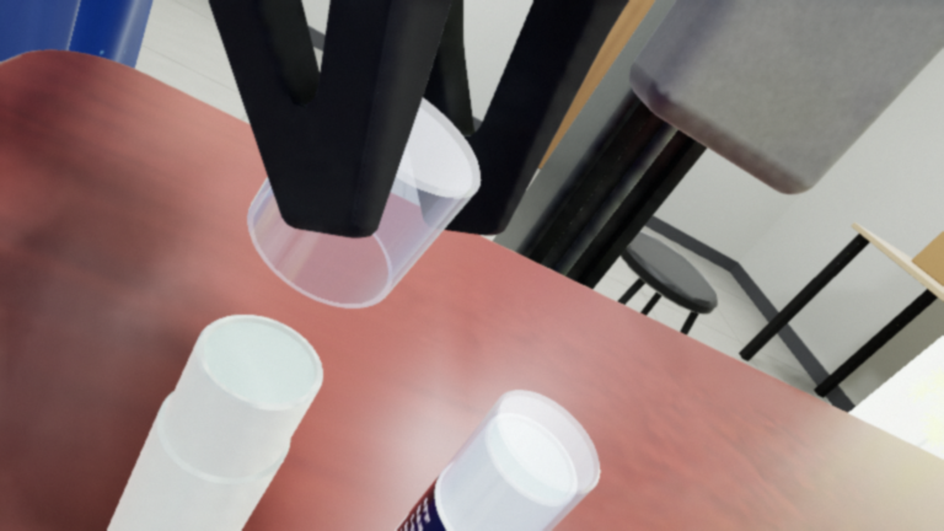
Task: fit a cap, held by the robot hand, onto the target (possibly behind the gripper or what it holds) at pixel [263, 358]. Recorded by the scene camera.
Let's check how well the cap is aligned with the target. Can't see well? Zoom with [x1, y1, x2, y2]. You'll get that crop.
[110, 80, 420, 390]
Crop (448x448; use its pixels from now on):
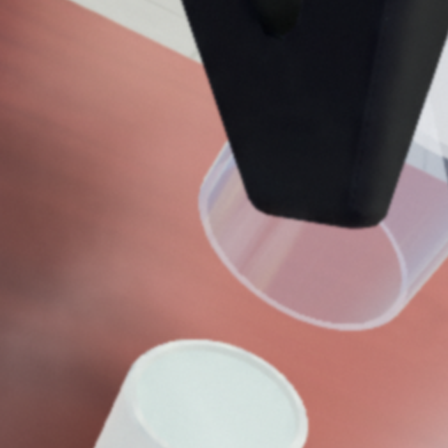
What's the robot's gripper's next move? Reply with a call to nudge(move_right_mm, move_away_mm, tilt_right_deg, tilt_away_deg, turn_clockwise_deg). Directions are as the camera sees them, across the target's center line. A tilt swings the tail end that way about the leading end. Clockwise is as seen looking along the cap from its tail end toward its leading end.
nudge(-0.4, 0.1, -7, 7, 0)
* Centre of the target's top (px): (221, 402)
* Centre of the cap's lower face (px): (310, 238)
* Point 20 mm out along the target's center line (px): (285, 280)
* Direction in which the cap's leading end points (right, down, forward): [-0.59, 0.63, 0.50]
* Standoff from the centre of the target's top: 26.3 mm
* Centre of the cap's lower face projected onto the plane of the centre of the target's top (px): (224, 403)
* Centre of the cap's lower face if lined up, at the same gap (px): (307, 237)
